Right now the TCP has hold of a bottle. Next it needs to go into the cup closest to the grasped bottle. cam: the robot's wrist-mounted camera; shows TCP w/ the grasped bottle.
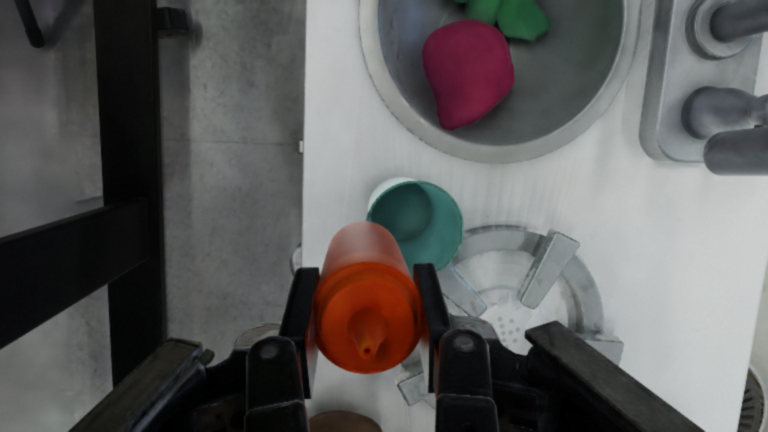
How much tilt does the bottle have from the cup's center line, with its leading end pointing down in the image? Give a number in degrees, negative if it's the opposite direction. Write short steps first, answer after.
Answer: Leading end at (363, 256)
50 mm back along its center line: (365, 286)
If it were straight, that would be at (367, 289)
The difference has a component of 2.9 px up in the image
At about 2.62 px/mm, that's 2.9 / 2.62 = 1.1 mm
Its rear end leans asin(1.1 / 50) = 1° that way, so its leading end points down in the image
So: 1
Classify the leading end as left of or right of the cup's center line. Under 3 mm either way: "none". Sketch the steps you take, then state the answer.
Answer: Leading end at (363, 256), cup at (414, 230)
Gap along the axis ≈ 1.9 mm
Pushed straight in, it lands at (363, 255)
Its miss has a component of 51.4 px left
Scale that way ≈ 2.11 px/mm
Offset = 51.4 / 2.11 = 24.4 mm
So: left
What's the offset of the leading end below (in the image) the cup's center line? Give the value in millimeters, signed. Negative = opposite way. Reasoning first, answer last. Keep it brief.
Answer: Leading end at (363, 256), cup at (414, 230)
Gap along the axis ≈ 1.9 mm
Pushed straight in, it lands at (363, 255)
Its miss has a component of 23.8 px down in the image
Scale that way ≈ 2.07 px/mm
Offset = 23.8 / 2.07 = 11.5 mm
So: 11.5
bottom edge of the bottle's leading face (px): (363, 290)
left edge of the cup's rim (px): (367, 231)
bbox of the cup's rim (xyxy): [367, 183, 461, 276]
